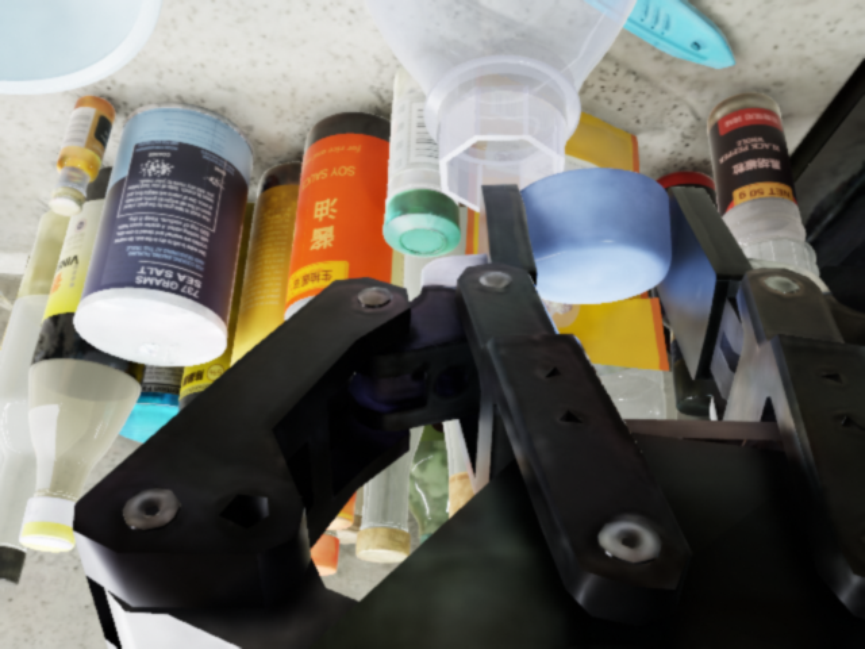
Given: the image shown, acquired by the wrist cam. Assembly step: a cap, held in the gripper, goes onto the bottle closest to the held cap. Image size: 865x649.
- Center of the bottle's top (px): (501, 175)
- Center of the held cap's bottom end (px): (587, 208)
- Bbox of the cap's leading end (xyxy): [508, 166, 668, 243]
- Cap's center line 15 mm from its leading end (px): (591, 276)
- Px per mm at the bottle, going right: 4.9
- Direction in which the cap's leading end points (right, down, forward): [0.01, -0.93, 0.36]
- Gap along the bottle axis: 5.5 mm
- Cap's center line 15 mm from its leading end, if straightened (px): (591, 271)
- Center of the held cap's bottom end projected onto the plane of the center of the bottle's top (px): (585, 186)
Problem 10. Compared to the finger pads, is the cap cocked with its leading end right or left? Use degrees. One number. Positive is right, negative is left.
0
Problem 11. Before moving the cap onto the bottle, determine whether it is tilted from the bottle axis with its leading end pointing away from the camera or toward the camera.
Toward
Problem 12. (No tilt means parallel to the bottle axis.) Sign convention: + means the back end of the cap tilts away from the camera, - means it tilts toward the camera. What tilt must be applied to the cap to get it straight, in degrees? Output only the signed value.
-7
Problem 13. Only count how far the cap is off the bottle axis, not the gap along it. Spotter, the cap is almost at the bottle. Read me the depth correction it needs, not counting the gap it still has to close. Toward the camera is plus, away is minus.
+5.2 mm
